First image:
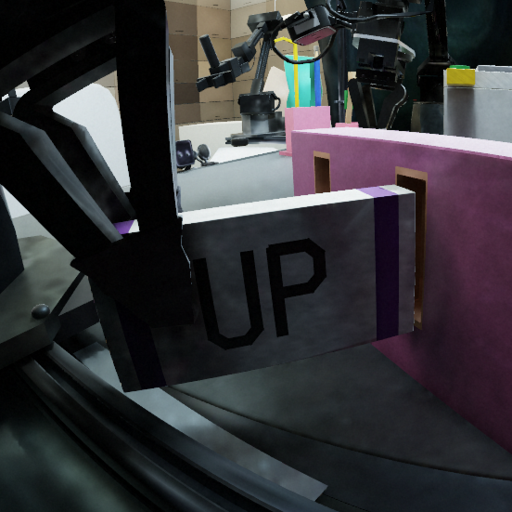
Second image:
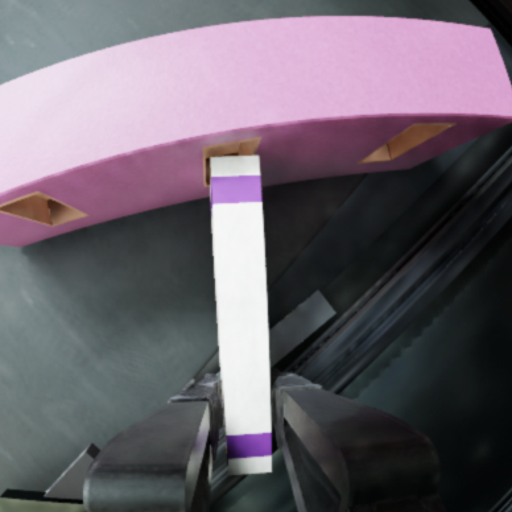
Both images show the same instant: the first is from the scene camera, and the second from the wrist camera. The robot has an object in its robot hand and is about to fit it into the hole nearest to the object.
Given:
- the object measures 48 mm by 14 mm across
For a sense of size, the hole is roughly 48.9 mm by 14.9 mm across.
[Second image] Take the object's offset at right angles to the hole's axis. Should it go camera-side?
Yes.
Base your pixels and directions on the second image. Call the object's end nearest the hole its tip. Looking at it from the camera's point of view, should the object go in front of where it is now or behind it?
front
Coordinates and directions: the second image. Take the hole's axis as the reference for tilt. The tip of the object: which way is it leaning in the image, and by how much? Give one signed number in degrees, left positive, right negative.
-9°
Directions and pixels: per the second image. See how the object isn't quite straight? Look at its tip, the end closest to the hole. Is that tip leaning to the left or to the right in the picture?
Right
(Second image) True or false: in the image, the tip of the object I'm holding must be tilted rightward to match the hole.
False
